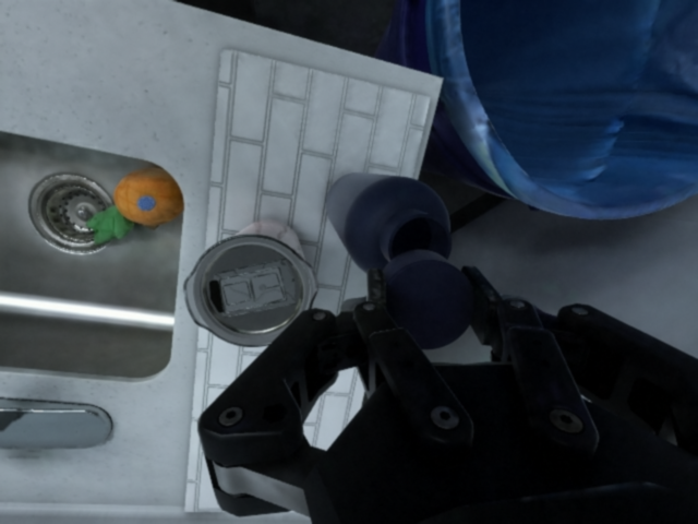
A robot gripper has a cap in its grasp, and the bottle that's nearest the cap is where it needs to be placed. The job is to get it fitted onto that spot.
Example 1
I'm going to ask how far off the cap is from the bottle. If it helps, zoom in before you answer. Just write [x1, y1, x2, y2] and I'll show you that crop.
[340, 150, 580, 390]
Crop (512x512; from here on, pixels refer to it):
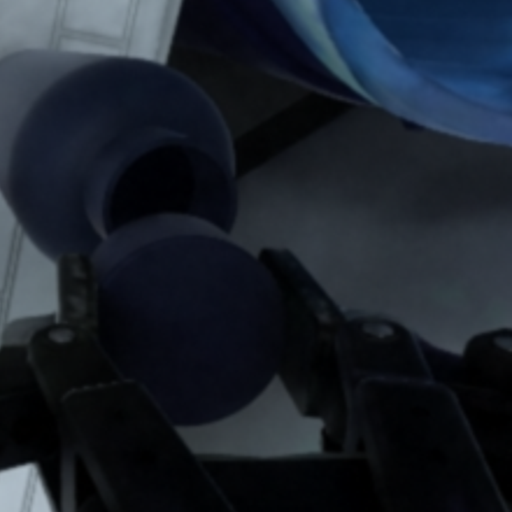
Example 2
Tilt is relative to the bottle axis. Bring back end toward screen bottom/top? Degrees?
Toward screen bottom, 3.5°
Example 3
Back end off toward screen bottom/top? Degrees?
Toward screen top, 3.5°
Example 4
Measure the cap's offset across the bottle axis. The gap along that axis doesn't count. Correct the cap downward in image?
No
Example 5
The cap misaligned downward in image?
Yes
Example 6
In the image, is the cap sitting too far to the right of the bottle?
No
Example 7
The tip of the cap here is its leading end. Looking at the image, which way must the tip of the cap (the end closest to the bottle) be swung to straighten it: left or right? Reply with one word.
left
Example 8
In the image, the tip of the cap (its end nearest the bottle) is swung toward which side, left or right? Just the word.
right
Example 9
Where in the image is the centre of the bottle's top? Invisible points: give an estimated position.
[171, 207]
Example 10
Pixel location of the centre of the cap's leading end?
[165, 297]
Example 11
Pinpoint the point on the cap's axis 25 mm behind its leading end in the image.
[185, 331]
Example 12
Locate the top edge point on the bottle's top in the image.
[175, 135]
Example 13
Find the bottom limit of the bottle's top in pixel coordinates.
[167, 274]
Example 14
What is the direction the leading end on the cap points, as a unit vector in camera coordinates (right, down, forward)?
[0.03, -0.21, 0.98]
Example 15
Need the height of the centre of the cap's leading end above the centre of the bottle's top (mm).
15 mm
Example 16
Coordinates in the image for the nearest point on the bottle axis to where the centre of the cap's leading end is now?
[192, 221]
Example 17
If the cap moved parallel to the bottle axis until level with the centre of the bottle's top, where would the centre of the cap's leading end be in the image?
[146, 278]
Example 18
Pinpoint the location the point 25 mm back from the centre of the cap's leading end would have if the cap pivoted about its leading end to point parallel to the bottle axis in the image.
[204, 337]
